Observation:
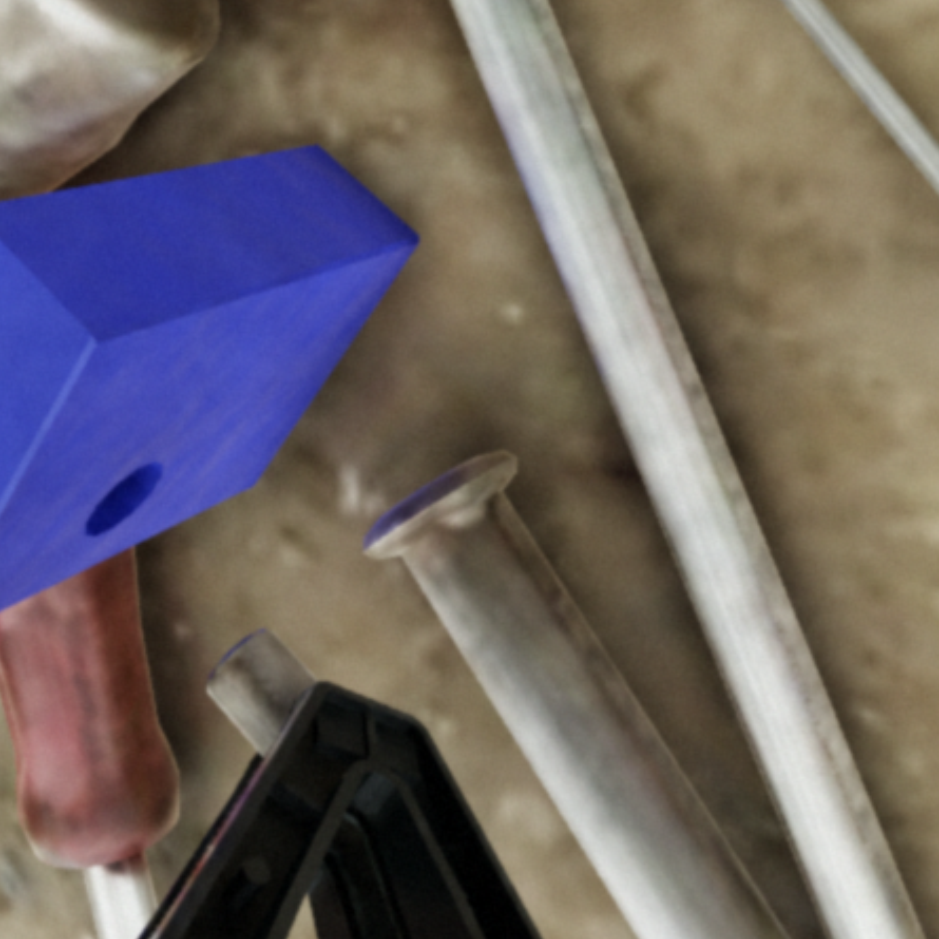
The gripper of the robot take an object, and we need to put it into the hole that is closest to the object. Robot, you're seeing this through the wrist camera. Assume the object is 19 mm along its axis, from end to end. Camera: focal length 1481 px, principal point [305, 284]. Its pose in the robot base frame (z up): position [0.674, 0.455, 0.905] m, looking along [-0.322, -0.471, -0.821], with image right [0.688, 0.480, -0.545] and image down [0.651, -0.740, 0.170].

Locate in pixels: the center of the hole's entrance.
[124, 499]
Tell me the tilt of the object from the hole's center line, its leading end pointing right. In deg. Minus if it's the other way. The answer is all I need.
1
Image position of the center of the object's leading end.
[236, 656]
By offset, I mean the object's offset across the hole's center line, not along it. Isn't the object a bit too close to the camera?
No
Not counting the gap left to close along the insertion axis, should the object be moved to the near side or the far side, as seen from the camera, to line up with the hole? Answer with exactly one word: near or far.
near
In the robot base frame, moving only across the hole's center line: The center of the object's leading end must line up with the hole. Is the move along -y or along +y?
+y
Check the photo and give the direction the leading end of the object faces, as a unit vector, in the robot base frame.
[-1.00, -0.03, -0.06]
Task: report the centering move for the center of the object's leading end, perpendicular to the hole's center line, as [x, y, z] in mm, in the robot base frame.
[0.0, 3.7, 0.0]
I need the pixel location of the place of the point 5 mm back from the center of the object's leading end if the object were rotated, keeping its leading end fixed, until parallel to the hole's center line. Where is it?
[267, 689]
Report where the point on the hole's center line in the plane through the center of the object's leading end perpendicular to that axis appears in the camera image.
[252, 636]
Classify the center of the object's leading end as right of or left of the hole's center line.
left
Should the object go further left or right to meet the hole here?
right
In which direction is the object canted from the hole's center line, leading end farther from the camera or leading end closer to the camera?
farther
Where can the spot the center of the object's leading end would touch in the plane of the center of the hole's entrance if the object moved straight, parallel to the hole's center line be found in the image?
[111, 520]
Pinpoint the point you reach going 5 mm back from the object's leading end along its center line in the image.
[265, 690]
